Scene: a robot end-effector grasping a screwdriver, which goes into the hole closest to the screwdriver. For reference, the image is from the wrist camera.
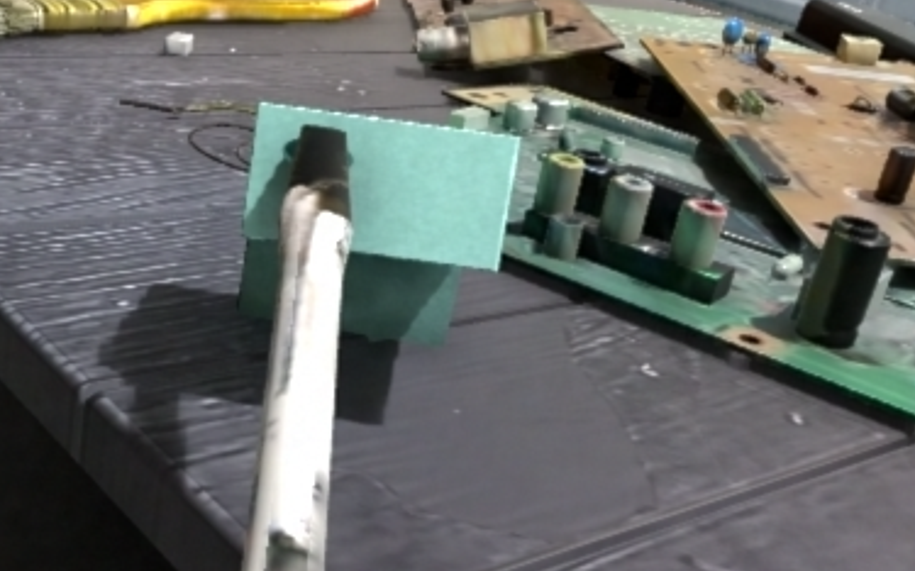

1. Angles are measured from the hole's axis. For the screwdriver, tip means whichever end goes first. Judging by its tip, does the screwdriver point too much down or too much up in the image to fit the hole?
up
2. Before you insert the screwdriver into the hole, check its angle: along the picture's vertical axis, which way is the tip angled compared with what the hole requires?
Up
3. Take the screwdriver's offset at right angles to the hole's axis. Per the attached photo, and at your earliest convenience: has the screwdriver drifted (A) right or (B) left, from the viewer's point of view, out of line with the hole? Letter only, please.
A
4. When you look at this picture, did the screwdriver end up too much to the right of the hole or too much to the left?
right
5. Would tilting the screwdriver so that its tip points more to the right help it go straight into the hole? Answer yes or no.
no
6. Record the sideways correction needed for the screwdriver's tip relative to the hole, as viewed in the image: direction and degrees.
Left, 3°
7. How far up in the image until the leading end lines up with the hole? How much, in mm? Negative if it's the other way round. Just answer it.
-3.5
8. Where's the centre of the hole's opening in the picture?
(317, 155)
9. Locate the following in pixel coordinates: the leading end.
(324, 129)
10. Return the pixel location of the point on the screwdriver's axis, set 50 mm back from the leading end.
(303, 358)
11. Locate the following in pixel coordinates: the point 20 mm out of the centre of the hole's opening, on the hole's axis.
(318, 159)
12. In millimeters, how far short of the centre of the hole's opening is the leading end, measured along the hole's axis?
Unclear from nearly end-on: about 0 to 17 mm. A look from the side would settle it.
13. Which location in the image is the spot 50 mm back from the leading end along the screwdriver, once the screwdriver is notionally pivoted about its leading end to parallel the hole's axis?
(330, 130)
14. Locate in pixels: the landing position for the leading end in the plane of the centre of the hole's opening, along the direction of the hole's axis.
(324, 129)
